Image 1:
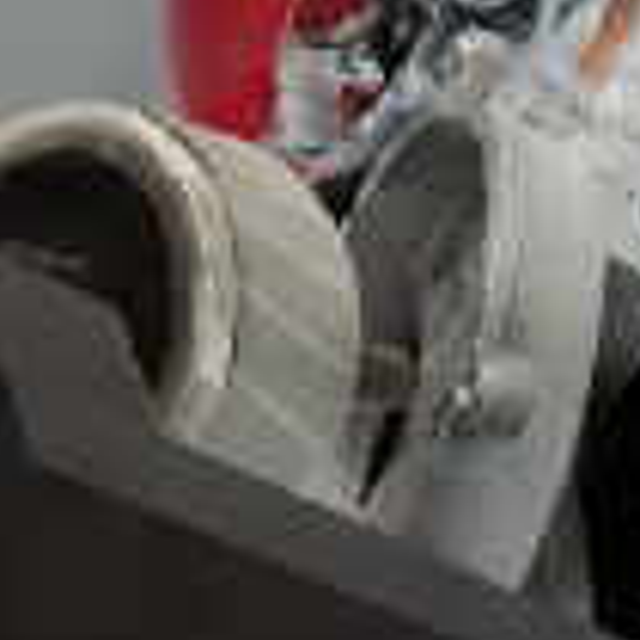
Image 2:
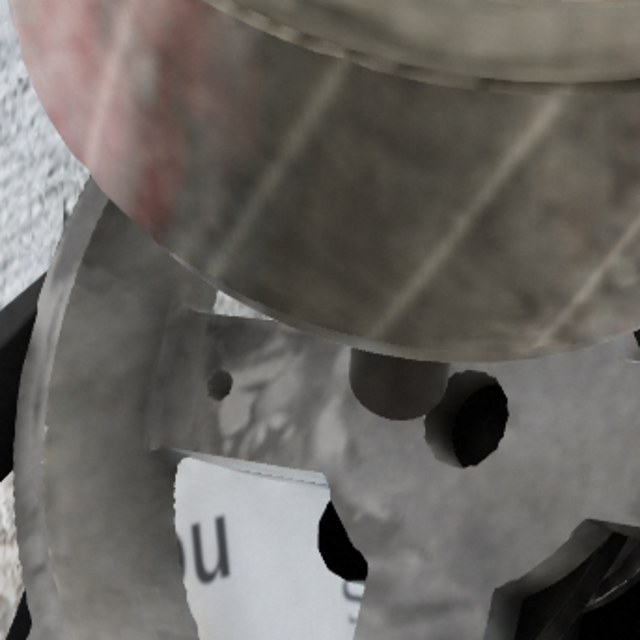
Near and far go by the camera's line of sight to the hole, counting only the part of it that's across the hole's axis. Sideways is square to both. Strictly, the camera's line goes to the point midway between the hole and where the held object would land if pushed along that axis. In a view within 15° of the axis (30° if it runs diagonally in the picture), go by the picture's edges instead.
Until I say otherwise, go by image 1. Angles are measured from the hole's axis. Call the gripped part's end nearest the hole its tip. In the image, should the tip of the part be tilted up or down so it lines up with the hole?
down
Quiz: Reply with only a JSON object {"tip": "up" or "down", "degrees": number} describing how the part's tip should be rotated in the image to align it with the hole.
{"tip": "down", "degrees": 5}
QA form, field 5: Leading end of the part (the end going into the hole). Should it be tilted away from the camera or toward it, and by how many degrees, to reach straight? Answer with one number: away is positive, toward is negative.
-41°
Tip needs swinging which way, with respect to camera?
Toward the camera.
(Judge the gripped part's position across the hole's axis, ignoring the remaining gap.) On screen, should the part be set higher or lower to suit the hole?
lower
